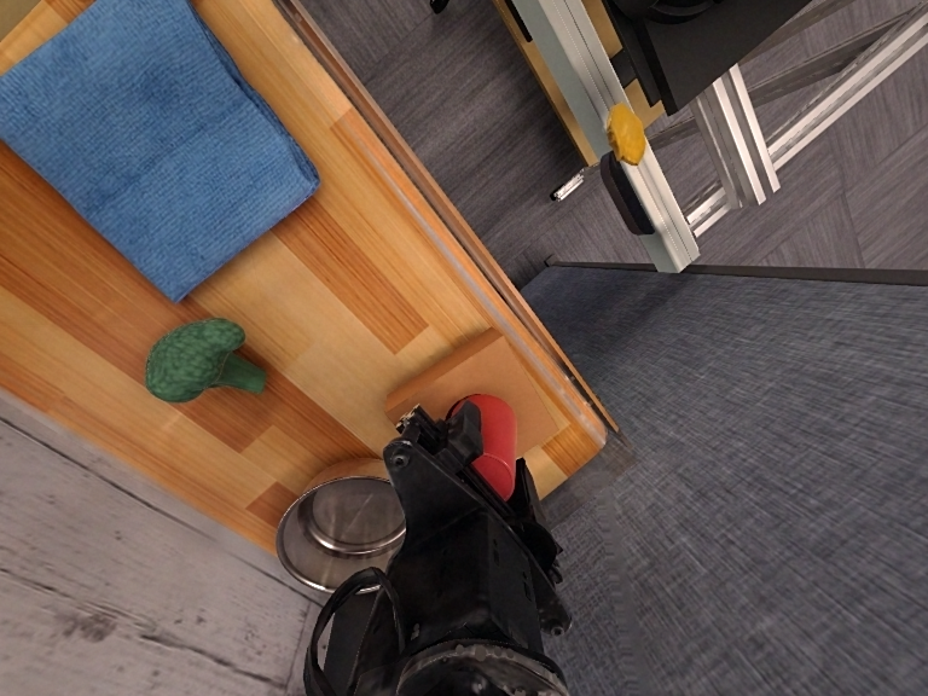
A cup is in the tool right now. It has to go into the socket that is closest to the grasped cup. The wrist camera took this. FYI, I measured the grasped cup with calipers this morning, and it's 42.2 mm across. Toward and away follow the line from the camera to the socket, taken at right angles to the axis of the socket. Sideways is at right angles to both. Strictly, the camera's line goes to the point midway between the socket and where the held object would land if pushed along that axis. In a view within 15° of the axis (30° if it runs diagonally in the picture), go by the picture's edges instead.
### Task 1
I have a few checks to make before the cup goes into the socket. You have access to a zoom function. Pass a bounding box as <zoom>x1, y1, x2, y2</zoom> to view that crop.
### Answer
<zoom>420, 370, 550, 500</zoom>
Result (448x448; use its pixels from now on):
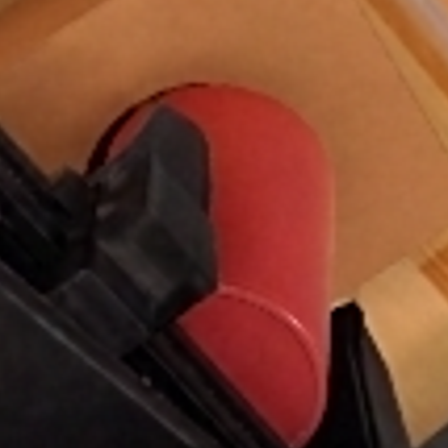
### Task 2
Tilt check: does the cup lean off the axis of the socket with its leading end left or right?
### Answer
right
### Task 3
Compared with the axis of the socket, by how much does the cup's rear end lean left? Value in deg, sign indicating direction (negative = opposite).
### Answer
14
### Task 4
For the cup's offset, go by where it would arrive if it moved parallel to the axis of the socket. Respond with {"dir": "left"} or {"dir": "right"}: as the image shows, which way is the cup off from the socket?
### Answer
{"dir": "right"}
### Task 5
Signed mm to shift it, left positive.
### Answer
3.5 mm
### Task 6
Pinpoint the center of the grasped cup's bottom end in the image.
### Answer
(217, 189)
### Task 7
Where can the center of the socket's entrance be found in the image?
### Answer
(195, 187)
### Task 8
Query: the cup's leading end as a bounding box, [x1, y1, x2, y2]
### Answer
[102, 83, 335, 289]
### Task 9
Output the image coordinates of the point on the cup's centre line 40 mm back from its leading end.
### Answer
(210, 327)
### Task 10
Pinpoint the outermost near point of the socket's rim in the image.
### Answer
(152, 94)
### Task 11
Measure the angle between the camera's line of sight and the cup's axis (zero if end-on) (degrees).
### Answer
30°
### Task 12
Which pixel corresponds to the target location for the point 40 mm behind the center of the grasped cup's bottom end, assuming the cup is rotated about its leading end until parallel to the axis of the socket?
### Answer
(282, 325)
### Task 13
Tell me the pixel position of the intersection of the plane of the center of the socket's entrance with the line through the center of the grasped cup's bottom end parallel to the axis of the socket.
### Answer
(210, 174)
